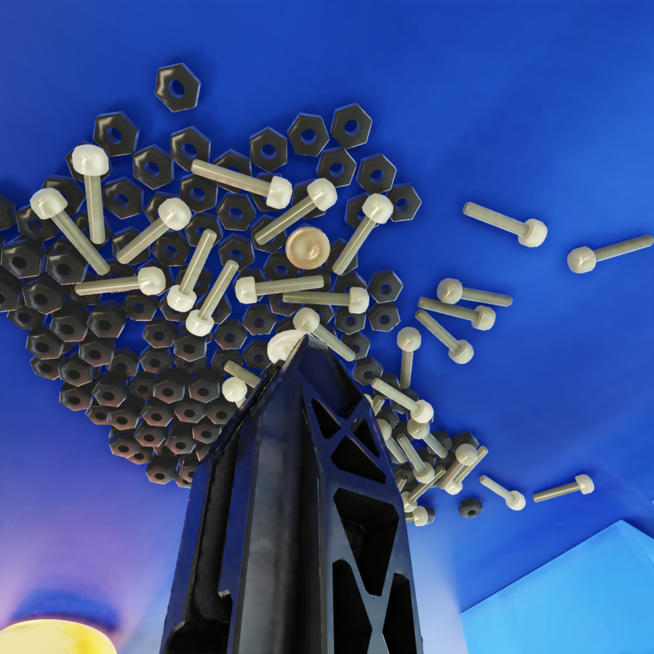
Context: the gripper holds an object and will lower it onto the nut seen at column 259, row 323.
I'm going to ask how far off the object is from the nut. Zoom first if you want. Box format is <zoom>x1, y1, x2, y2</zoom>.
<zoom>200, 290, 350, 440</zoom>
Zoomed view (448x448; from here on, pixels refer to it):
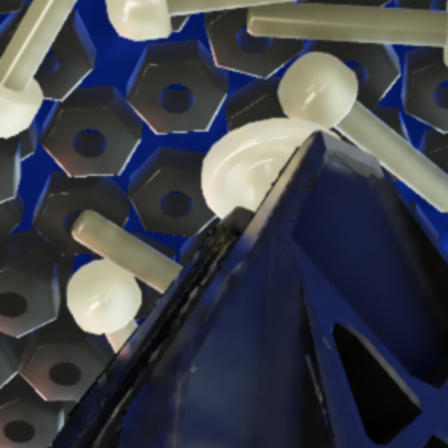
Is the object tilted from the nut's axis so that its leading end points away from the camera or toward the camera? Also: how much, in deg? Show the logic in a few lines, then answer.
Leading end at (276,168)
10 mm back along its center line: (289,273)
If it were straight, that would be at (277,250)
The difference has a component of 25.4 px away from the camera
At about 10.79 px/mm, that's 25.4 / 10.79 = 2.4 mm
Its back end leans asin(2.4 / 10) = 14° that way, so its leading end points toward the camera
So: 14° toward
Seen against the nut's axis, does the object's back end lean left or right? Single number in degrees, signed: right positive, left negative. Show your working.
Leading end at (276,168)
10 mm back along its center line: (289,273)
If it were straight, that would be at (277,250)
The difference has a component of 13.2 px right
At about 13.85 px/mm, that's 13.2 / 13.85 = 1.0 mm
Its back end leans asin(1.0 / 10) = 6° that way, so its leading end points left
So: 6
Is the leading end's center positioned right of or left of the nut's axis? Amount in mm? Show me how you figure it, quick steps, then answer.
Leading end at (276,168), nut at (176,98)
Gap along the axis ≈ 10.3 mm
Pushed straight on, it lands at (275,96)
Its miss has a component of 98.3 px right
Scale that way ≈ 12.05 px/mm
Offset = 98.3 / 12.05 = 8.2 mm
So: 8.2 mm right
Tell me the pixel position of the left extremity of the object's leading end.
(201,171)
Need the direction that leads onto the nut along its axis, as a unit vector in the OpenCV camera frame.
[-0.07, -0.55, 0.83]
